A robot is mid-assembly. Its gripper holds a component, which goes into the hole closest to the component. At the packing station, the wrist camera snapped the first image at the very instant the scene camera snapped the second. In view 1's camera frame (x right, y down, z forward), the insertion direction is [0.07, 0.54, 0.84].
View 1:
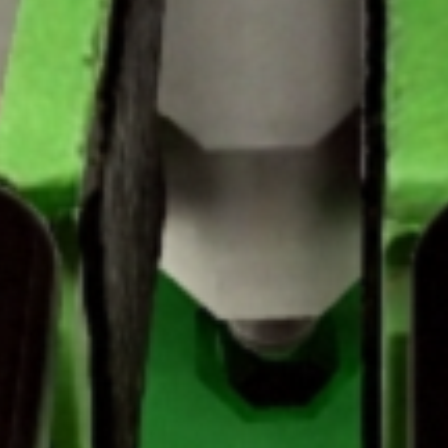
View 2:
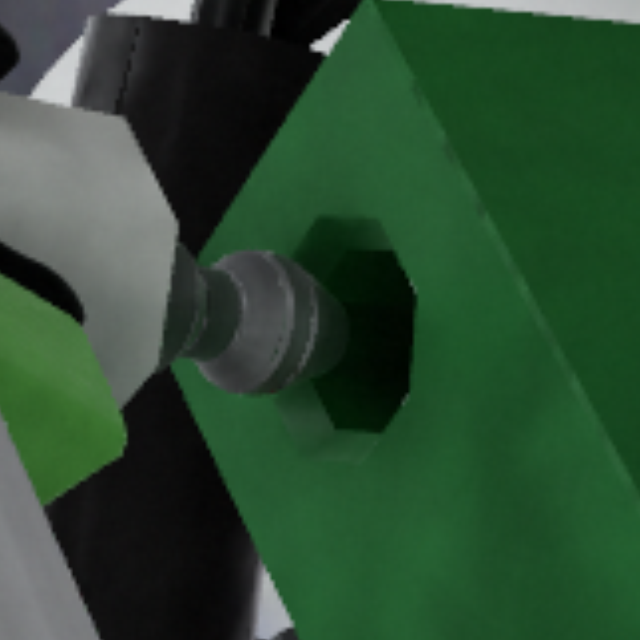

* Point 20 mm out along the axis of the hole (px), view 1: (261, 241)
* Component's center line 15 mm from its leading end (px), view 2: (95, 294)
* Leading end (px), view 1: (274, 337)
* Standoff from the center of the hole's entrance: 0.0008 m
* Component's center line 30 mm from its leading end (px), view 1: (261, 110)
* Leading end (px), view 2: (325, 335)
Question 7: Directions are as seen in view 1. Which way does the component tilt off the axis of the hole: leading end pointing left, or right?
Left
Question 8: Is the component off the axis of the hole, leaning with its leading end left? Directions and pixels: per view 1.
Yes
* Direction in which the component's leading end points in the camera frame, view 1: [0.04, 0.67, 0.74]
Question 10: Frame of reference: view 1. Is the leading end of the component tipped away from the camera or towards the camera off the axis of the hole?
Towards
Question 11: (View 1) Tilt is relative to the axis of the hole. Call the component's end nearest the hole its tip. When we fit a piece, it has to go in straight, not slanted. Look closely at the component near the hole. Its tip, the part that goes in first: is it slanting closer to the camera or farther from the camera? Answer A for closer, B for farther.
A
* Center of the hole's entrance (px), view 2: (339, 339)
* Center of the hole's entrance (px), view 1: (276, 341)
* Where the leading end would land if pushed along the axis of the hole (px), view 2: (338, 336)
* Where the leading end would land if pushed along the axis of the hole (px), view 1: (274, 340)
